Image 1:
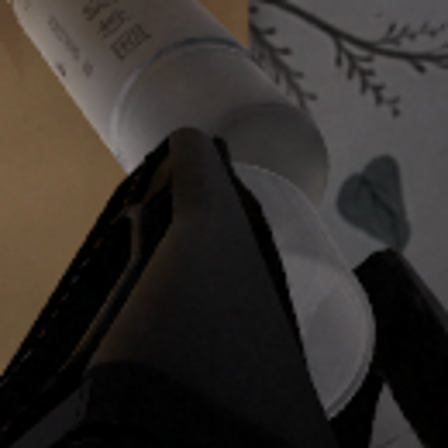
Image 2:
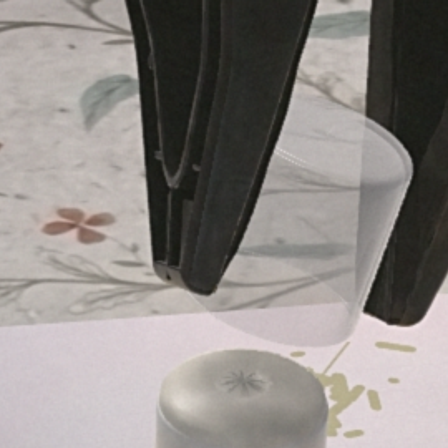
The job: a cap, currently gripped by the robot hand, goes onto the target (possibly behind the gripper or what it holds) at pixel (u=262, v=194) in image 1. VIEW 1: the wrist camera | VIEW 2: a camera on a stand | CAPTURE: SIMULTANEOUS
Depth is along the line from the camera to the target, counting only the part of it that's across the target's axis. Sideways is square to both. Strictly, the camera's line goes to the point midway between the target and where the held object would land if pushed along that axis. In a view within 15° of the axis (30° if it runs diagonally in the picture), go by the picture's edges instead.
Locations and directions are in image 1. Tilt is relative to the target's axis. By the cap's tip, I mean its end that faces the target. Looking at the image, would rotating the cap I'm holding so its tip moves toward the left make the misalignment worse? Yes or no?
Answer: No

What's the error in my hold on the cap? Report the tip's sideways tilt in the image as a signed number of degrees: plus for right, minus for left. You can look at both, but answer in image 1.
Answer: 6°
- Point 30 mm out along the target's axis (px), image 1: x=374, y=318
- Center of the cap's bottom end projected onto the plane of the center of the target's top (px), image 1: x=200, y=228
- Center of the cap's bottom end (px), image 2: x=265, y=296
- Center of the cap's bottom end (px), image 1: x=224, y=259
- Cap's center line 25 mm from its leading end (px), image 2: x=325, y=136
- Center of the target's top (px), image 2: x=243, y=380
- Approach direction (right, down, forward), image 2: [-0.08, 0.81, 0.58]
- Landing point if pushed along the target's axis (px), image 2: x=263, y=344
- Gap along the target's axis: 7.9 mm
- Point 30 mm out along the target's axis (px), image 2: x=252, y=187

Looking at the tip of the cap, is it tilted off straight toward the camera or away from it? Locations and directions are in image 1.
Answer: Away

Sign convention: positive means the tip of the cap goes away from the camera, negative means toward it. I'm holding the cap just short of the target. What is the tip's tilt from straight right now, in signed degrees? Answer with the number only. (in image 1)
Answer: 16
